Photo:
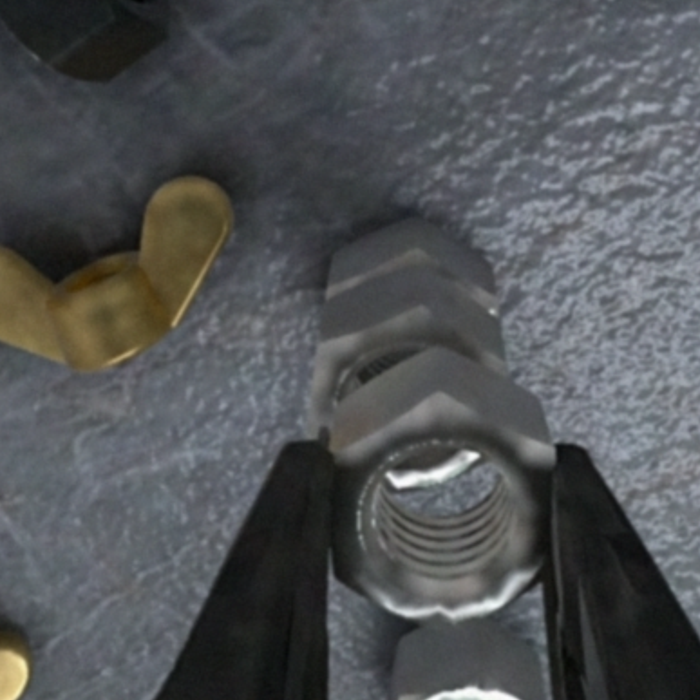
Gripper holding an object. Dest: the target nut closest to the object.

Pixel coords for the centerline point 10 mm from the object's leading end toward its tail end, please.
(442, 504)

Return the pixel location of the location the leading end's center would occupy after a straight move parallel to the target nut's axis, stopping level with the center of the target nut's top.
(438, 421)

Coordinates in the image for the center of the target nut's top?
(405, 409)

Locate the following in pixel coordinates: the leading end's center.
(439, 450)

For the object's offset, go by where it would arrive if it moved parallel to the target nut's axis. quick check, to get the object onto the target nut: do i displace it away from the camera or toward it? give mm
toward the camera, 1.8 mm

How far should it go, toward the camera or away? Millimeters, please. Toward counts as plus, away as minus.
+1.8 mm

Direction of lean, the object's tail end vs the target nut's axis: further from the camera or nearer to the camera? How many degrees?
Nearer, 7°

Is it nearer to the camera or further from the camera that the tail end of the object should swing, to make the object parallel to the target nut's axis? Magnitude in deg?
Further, 7°
